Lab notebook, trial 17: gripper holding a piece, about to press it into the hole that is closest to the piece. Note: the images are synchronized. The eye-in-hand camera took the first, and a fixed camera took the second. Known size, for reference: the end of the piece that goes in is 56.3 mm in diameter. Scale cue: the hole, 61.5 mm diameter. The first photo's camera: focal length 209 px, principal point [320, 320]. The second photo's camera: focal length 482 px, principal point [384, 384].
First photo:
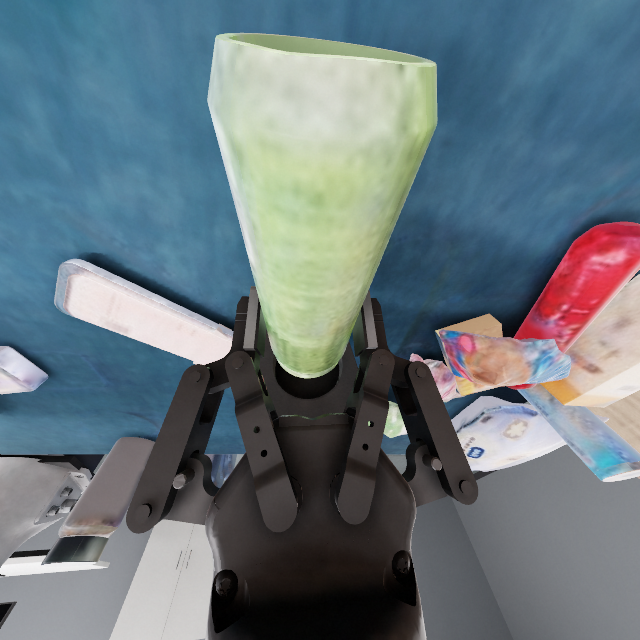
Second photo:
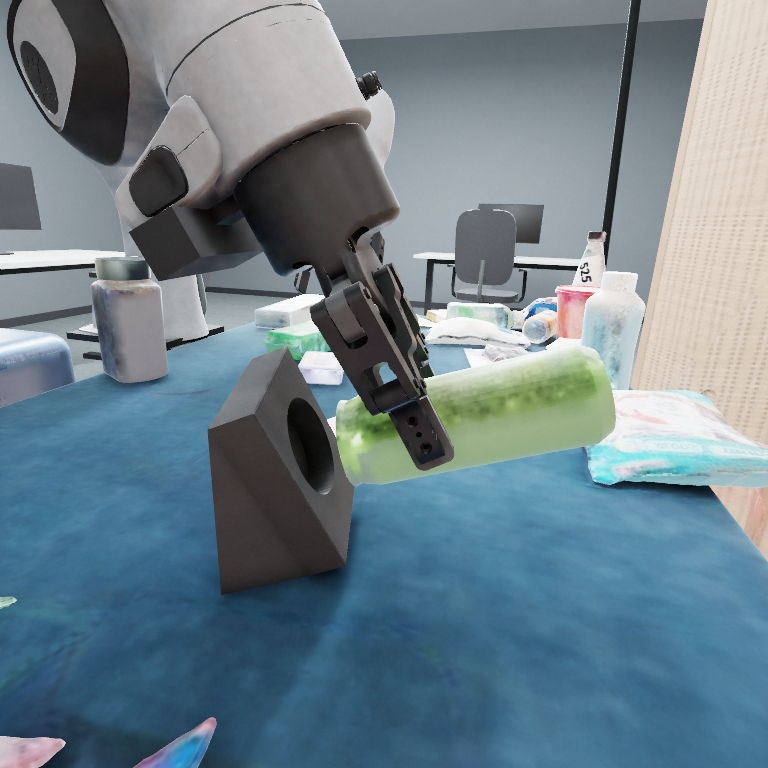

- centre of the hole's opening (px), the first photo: [308, 362]
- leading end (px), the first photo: [308, 346]
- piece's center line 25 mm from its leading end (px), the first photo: [309, 330]
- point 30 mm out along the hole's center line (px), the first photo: [309, 350]
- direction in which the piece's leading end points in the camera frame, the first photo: [-0.08, 0.57, 0.82]
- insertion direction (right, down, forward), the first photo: [-0.07, 0.47, 0.88]
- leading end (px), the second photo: [348, 443]
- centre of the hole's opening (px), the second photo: [312, 445]
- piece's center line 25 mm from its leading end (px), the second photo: [388, 435]
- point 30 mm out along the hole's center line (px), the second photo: [357, 430]
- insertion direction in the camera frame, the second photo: [-0.93, 0.32, 0.19]
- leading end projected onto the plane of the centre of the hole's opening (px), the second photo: [316, 453]
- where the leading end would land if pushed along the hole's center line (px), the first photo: [307, 355]

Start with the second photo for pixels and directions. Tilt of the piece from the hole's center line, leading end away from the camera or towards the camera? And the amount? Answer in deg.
2 deg towards

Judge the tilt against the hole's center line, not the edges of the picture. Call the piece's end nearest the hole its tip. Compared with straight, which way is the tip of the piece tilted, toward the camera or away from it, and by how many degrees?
Toward the camera, 2°

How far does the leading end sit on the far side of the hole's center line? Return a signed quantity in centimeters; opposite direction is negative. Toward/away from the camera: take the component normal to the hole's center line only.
0.2

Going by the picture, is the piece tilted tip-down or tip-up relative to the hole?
tip-up

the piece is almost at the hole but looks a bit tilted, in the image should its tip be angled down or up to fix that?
its tip should be angled down.
